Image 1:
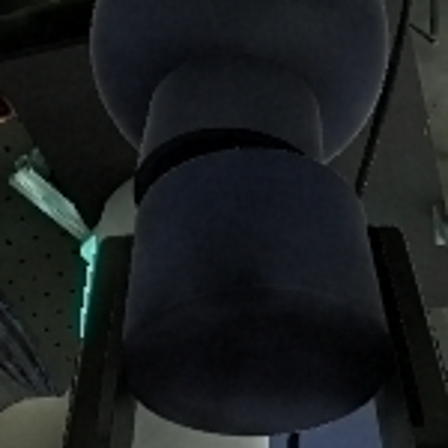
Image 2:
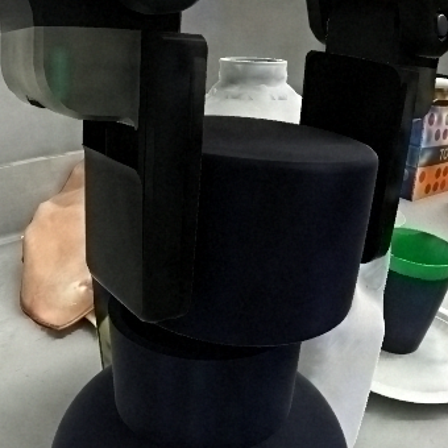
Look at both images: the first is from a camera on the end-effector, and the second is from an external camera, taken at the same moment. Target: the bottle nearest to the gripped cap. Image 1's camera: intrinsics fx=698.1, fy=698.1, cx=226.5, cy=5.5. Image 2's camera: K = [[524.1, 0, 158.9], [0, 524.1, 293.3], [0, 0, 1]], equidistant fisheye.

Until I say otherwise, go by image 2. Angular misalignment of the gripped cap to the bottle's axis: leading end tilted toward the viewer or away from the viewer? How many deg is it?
toward, 2°
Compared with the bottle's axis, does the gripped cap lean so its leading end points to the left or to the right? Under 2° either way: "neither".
left
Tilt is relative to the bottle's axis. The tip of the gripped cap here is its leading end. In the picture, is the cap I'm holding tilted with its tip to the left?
Yes
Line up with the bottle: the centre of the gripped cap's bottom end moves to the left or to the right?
left
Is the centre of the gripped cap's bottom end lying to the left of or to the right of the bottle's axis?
right
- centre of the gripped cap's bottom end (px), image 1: (249,226)
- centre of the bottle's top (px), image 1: (229,198)
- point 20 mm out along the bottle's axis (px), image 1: (223,294)
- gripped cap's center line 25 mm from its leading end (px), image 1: (255,357)
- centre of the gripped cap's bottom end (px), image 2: (234,285)
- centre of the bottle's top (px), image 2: (206,302)
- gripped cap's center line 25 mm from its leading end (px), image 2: (248,147)
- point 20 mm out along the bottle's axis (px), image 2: (209,198)
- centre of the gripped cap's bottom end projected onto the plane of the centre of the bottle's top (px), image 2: (233,303)
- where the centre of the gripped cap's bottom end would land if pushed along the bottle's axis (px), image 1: (250,209)
